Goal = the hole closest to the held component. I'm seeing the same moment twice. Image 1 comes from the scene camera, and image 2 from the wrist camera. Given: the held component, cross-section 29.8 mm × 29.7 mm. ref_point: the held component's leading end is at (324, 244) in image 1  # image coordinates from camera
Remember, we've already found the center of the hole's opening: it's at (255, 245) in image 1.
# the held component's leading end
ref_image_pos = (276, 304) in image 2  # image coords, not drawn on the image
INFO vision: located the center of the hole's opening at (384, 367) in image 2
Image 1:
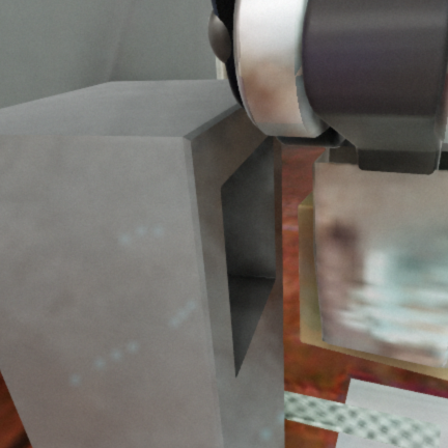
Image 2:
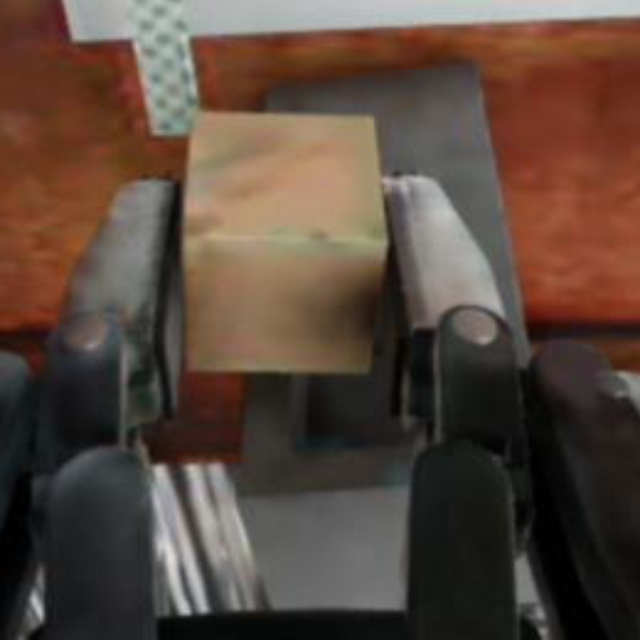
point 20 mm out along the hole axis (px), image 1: (375, 254)
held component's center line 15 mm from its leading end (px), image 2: (279, 241)
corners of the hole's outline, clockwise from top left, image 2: (294, 306), (470, 289), (490, 437), (289, 453)
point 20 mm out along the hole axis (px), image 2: (371, 285)
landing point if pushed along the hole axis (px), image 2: (286, 343)
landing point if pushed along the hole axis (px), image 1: (276, 240)
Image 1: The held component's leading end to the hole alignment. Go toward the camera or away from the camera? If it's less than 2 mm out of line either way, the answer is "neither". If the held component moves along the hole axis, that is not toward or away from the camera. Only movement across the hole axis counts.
toward
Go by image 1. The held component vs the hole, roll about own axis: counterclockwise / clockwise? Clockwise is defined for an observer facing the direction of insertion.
counterclockwise
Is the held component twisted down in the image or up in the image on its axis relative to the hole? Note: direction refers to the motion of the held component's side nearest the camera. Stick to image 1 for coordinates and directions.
down
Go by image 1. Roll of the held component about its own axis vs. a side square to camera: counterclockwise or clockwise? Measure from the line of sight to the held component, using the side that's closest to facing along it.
counterclockwise
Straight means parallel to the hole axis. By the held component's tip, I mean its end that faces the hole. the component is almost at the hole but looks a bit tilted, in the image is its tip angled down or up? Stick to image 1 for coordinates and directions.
its tip is angled up.
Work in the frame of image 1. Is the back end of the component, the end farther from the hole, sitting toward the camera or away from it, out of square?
Toward the camera
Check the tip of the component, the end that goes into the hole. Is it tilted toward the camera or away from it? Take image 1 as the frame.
Away from it
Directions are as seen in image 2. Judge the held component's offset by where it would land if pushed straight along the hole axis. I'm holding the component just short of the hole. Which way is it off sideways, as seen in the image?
Left.
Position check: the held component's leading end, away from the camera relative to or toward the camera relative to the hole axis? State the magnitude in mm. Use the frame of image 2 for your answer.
away, 9.9 mm
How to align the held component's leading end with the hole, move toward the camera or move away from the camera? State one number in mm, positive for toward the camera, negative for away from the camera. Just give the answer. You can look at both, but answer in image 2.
9.9
